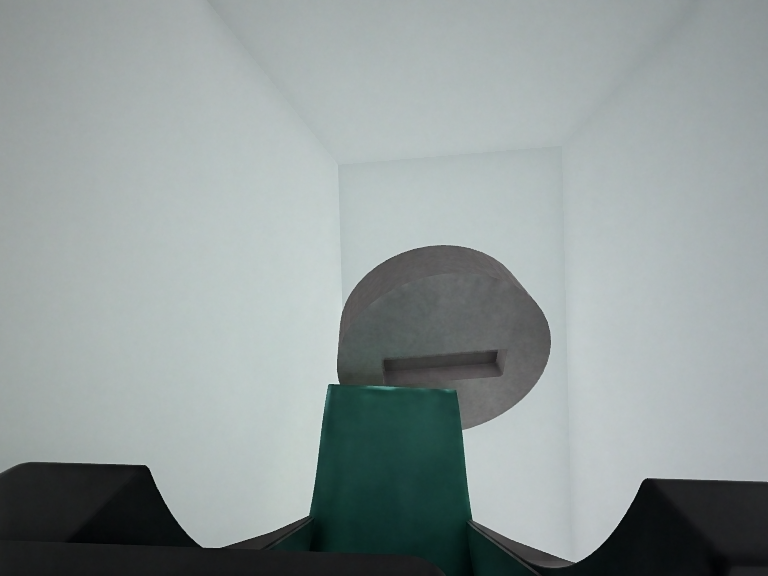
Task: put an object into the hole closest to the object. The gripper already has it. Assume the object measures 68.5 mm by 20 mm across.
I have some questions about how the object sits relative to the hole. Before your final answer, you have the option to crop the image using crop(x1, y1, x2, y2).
crop(200, 136, 640, 576)
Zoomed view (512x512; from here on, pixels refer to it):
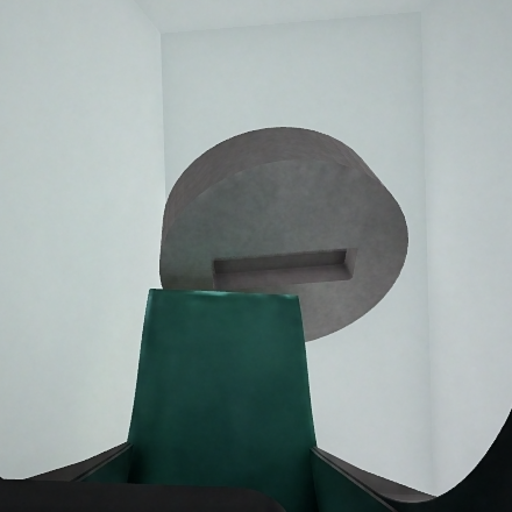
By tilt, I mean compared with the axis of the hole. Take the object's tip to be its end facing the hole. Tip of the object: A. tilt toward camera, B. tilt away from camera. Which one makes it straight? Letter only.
B
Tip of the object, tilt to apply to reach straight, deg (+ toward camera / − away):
-6°
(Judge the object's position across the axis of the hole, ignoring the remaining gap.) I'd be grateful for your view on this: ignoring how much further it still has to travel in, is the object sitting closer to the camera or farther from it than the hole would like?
farther
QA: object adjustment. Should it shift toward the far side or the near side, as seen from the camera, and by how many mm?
Near side, 4.4 mm
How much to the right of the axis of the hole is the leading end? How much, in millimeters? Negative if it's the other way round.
-32.0
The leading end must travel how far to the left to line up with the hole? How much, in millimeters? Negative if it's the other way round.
-32.0
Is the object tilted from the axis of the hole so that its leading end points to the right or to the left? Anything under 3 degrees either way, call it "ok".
Right
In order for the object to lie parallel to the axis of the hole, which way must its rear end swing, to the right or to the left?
Right
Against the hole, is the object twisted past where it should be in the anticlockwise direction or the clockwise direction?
clockwise
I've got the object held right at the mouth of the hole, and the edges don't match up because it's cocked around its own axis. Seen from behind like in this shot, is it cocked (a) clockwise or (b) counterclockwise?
a
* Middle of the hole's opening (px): (284, 269)
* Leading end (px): (222, 303)
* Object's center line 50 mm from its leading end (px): (221, 420)
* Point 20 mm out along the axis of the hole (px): (294, 302)
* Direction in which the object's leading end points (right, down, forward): [0.03, -0.61, 0.79]
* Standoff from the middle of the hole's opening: 9.6 mm
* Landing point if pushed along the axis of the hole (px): (221, 288)
